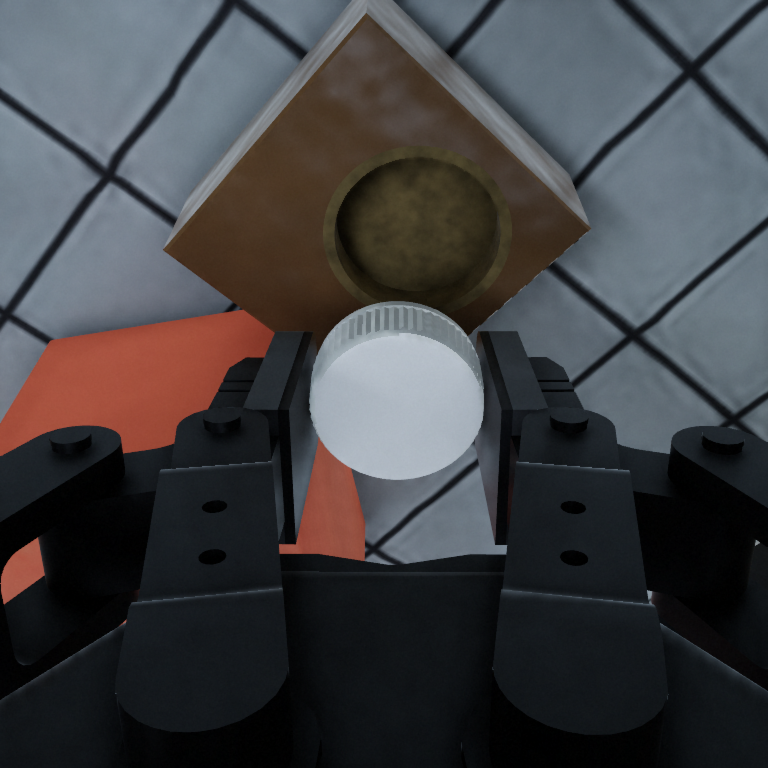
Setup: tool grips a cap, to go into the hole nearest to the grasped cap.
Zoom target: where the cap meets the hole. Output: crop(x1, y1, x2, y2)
crop(160, 80, 600, 520)
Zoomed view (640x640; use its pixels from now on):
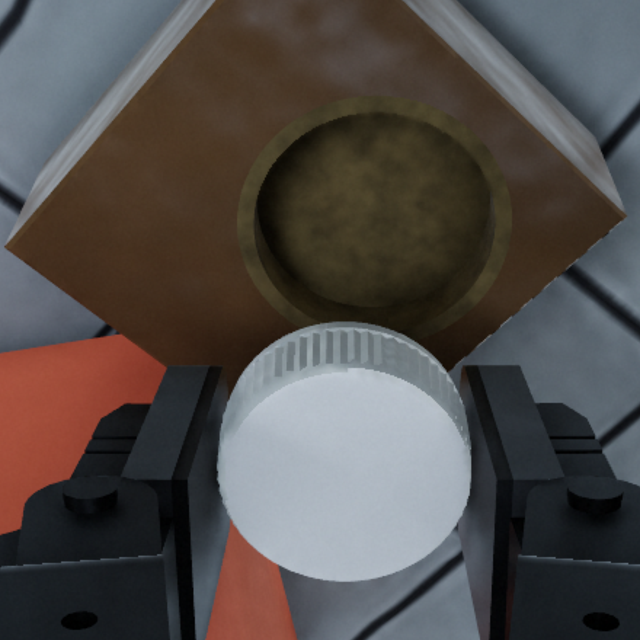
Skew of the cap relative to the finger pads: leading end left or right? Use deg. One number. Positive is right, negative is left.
0
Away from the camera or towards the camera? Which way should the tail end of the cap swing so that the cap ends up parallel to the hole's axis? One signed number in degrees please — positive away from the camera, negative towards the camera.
+6
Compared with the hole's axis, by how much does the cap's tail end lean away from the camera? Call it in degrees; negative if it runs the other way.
-6
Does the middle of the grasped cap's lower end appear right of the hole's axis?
no
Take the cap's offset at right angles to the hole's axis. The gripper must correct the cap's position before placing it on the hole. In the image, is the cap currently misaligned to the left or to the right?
To the left
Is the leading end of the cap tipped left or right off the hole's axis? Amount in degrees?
0 degrees
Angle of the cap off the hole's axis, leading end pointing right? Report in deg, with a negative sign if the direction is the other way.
0
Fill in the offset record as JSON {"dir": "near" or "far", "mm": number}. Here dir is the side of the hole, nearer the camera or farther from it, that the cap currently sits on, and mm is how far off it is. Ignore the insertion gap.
{"dir": "far", "mm": 16.6}
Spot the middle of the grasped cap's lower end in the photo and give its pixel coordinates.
(344, 430)
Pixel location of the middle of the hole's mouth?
(374, 228)
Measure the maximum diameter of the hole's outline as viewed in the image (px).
241 px
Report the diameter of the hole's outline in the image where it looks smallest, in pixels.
219 px
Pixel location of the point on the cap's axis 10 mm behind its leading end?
(345, 471)
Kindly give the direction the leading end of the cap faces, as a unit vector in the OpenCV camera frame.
[0.01, -0.48, 0.88]
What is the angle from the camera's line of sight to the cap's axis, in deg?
28 degrees
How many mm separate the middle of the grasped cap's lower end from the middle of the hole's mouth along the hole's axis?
21.1 mm
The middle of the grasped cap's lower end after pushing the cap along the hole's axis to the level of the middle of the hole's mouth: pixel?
(345, 341)
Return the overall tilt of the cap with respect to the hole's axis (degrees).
6 degrees
